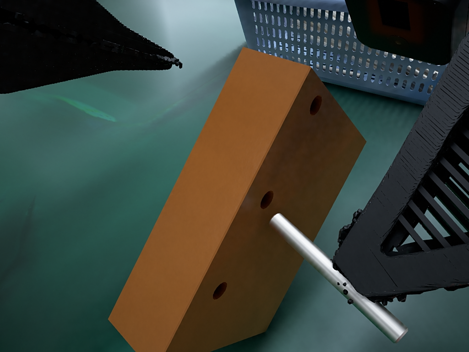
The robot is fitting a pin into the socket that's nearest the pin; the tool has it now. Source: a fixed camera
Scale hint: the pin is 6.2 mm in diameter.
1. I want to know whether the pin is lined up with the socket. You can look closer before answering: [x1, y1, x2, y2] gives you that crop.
[230, 150, 370, 290]
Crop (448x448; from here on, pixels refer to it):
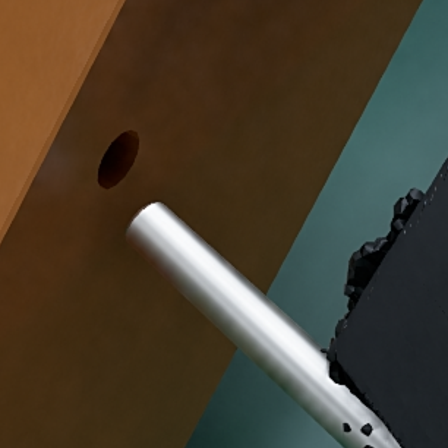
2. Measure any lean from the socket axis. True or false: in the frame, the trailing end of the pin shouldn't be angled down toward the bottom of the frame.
True
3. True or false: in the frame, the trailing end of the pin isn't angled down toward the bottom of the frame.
False
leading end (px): (141, 219)
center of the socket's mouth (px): (118, 159)
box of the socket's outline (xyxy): [97, 130, 139, 189]
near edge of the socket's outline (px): (105, 151)
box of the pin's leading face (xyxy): [122, 199, 160, 239]
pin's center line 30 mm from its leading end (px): (339, 402)
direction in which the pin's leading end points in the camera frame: [-0.62, -0.57, 0.54]
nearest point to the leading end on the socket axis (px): (163, 185)
